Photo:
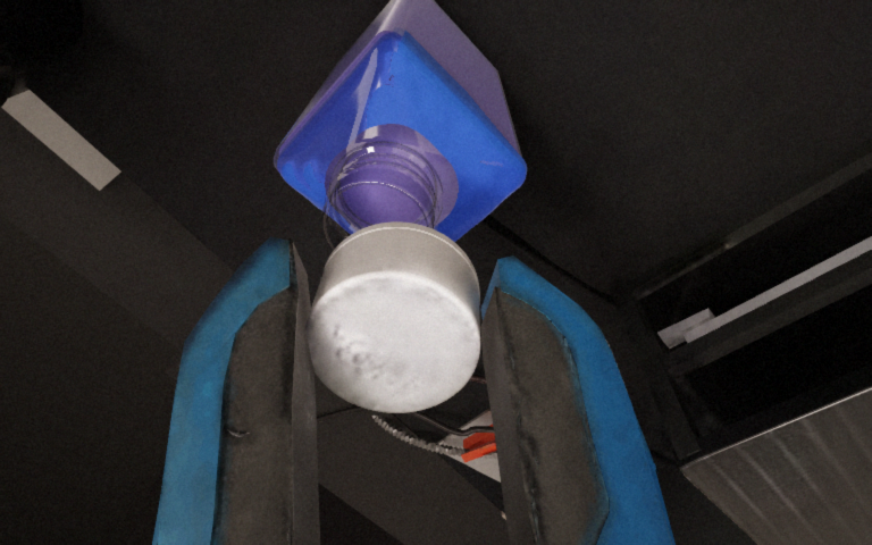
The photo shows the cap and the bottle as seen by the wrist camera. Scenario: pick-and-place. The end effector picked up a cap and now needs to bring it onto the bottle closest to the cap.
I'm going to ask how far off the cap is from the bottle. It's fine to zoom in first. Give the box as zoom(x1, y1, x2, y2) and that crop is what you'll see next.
zoom(210, 100, 530, 420)
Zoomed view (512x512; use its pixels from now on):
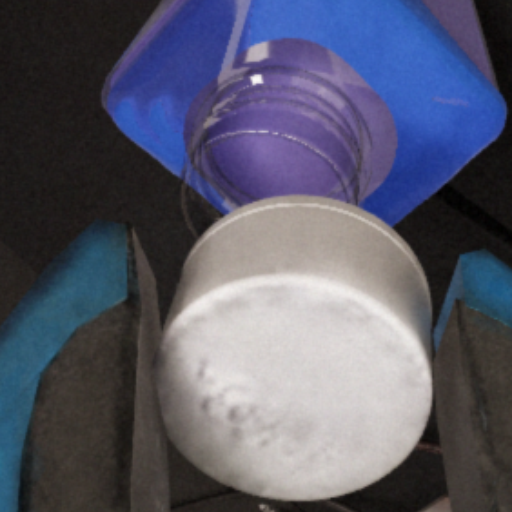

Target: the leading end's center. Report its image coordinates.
(304, 310)

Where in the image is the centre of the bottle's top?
(266, 209)

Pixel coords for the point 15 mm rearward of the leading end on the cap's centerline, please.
(295, 364)

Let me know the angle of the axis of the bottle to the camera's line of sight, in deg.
32

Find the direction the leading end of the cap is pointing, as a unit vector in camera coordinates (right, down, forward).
[0.02, -0.49, 0.87]

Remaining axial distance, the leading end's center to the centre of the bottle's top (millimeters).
29 mm

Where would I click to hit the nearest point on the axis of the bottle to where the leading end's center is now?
(245, 302)

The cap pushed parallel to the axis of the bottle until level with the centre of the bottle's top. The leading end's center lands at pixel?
(316, 216)

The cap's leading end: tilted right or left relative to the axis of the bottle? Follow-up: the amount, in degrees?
1 degree right

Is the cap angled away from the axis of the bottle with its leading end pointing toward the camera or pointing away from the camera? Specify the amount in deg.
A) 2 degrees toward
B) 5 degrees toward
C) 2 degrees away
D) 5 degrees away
D

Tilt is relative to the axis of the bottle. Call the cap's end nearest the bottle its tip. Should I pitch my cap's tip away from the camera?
No.

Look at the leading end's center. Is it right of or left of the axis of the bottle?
right

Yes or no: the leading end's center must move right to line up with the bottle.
no

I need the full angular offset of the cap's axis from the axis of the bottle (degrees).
5
